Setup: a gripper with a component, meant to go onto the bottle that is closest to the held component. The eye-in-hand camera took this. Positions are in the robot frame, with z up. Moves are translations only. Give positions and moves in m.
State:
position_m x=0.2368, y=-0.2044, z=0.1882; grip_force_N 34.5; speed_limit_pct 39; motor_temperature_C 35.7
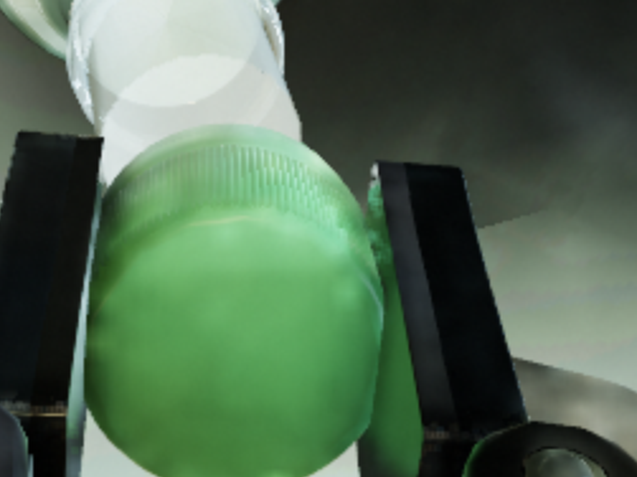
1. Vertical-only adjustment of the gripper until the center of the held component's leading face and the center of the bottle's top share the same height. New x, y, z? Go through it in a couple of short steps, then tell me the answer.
Now at x=0.2368, y=-0.2044, z=0.1882
Move by x=0.0000, y=0.0000, z=-0.0206
x: 0.2368 + 0.0000 = 0.2368
y: -0.2044 + 0.0000 = -0.2044
z: 0.1882 - 0.0206 = 0.1676
Answer: x=0.2368, y=-0.2044, z=0.1676
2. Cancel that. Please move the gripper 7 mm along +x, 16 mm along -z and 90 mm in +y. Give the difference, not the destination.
x=0.0070, y=0.0900, z=-0.0160
